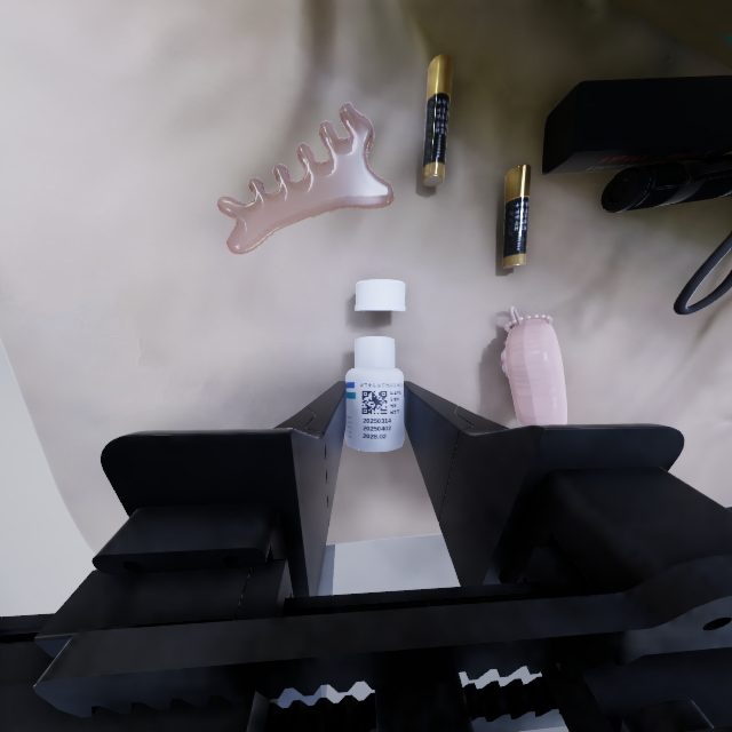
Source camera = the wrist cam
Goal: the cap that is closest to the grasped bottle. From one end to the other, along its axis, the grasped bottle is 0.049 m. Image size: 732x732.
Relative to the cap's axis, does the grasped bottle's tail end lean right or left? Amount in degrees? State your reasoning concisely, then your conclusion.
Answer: Leading end at [374, 340]
30 mm back along its center line: [374, 404]
If it were straight, that would be at [373, 399]
The difference has a component of 1.2 px right
At about 2.06 px/mm, that's 1.2 / 2.06 = 0.6 mm
Its tail end leans asin(0.6 / 30) = 1° that way, so its leading end points left
Final answer: 1 deg right

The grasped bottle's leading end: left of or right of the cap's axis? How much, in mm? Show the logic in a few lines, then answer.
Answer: Leading end at [374, 340], cap at [379, 310]
Gap along the axis ≈ 13.9 mm
Pushed straight in, it lands at [375, 310]
Its miss has a component of 4.7 px left
Scale that way ≈ 2.09 px/mm
Offset = 4.7 / 2.09 = 2.2 mm
Final answer: 2.2 mm left

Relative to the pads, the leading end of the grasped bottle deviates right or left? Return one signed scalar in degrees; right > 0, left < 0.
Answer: 0

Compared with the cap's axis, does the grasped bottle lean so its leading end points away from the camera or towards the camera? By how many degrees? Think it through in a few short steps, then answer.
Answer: If it were straight, the grasped bottle would be seen about 96° from end-on
It's seen about 79° from end-on
Its tail end leans 96 - 79 = 17° towards the camera, so its leading end points away from the camera
Final answer: 17 deg away

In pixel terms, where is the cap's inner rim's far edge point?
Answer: [379, 311]

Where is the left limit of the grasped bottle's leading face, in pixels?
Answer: [354, 340]

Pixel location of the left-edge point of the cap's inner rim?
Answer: [358, 310]

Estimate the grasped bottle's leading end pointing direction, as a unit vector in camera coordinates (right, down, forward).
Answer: [0.00, -1.00, 0.09]

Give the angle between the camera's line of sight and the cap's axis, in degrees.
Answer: 89
